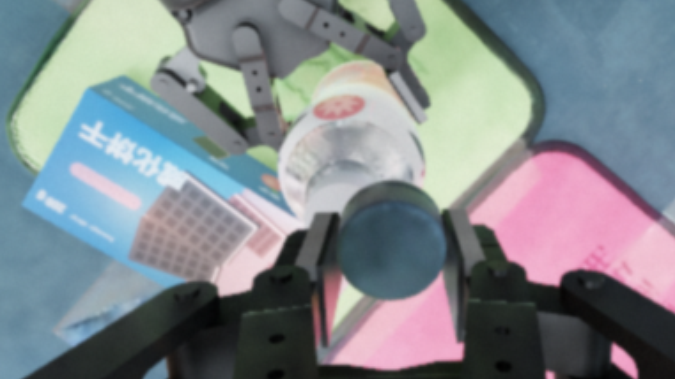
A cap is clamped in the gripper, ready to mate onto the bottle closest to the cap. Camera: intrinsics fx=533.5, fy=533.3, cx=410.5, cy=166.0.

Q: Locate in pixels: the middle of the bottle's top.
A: (342, 219)

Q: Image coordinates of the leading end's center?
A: (391, 228)

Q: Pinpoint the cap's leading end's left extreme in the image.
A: (339, 223)

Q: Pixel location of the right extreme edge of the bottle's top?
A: (380, 223)

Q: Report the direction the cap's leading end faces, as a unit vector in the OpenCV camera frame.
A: [-0.04, -0.29, 0.95]

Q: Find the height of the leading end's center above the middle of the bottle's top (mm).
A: 22.7 mm

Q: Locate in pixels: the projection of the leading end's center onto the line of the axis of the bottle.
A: (336, 248)

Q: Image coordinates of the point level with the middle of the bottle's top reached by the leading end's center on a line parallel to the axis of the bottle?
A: (390, 201)

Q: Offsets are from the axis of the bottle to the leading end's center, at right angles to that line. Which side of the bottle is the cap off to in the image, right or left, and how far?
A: Right, 16.2 mm

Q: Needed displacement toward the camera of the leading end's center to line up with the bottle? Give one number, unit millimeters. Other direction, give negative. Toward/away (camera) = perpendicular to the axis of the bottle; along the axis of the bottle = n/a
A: -8.3

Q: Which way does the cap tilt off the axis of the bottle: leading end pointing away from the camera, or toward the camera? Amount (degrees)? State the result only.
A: 0°
